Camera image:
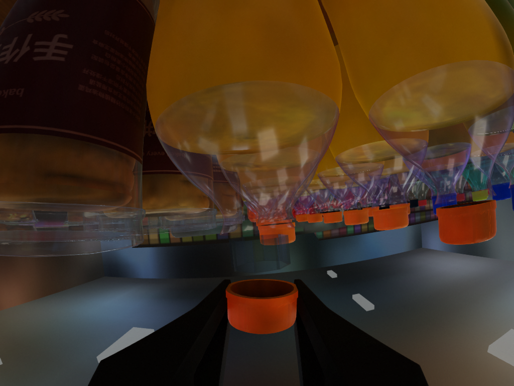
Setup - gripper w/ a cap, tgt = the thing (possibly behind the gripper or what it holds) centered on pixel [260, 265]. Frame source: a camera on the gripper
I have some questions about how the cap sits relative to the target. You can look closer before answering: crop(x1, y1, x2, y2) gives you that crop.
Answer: crop(220, 220, 330, 330)
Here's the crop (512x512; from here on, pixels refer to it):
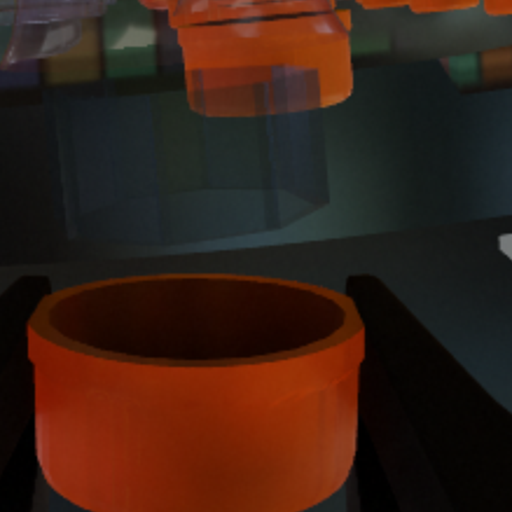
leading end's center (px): (196, 313)
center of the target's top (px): (189, 213)
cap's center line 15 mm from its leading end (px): (195, 458)
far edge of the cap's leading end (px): (192, 273)
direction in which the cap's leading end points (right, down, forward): [0.00, -0.99, 0.11]
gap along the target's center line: 0.0093 m
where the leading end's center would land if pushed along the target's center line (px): (187, 218)
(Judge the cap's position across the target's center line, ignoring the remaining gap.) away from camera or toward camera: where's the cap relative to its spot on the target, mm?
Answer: toward camera, 2.5 mm
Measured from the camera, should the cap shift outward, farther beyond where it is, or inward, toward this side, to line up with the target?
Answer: Outward
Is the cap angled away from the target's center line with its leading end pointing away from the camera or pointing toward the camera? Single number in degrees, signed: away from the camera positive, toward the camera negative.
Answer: 0.7
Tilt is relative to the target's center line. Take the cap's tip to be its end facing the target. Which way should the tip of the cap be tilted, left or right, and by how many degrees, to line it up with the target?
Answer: Left, 5.3 degrees
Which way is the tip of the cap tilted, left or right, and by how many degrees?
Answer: Right, 5.3 degrees
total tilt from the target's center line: 5.4°
